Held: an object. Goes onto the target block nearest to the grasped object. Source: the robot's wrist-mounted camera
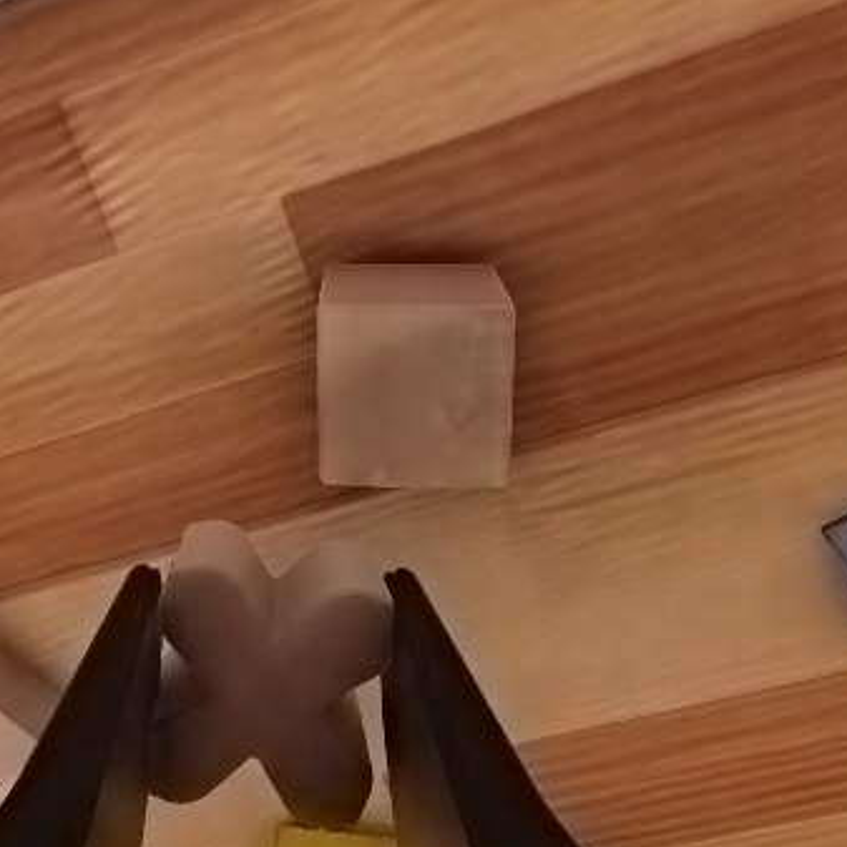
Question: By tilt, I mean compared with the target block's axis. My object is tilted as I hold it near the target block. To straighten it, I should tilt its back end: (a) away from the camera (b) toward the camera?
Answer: a

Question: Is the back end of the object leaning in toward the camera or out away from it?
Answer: toward

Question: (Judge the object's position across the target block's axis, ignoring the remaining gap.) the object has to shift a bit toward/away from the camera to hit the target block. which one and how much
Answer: toward, 19.2 mm

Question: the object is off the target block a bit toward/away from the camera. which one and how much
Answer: away, 19.2 mm
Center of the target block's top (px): (414, 400)
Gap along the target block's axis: 35.1 mm

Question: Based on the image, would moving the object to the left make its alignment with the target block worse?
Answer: Yes

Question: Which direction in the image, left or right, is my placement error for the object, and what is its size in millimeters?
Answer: Left, 19.1 mm

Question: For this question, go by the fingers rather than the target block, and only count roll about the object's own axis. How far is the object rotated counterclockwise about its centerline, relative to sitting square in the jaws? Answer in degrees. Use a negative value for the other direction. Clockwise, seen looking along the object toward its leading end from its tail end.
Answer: -8

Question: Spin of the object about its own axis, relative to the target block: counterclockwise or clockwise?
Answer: Clockwise

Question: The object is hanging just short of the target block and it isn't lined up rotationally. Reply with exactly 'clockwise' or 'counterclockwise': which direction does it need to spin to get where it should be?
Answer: counterclockwise
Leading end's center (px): (266, 625)
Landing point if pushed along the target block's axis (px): (288, 504)

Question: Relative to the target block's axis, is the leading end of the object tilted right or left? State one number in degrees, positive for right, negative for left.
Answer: -5

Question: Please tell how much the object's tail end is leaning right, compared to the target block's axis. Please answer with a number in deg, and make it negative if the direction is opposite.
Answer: 5
